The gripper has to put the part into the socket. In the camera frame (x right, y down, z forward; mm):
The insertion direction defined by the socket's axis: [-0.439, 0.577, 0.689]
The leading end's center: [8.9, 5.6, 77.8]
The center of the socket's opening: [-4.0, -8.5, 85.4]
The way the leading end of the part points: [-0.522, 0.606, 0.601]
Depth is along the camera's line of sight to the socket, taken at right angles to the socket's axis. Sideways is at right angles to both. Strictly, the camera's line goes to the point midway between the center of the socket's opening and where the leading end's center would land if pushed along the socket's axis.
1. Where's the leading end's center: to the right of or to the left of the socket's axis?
Right
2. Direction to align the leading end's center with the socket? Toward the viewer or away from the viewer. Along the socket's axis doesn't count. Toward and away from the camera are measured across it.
Away
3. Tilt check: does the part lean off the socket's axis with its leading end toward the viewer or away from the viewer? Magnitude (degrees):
Toward, 6.6°
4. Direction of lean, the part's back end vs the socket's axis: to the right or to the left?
Right
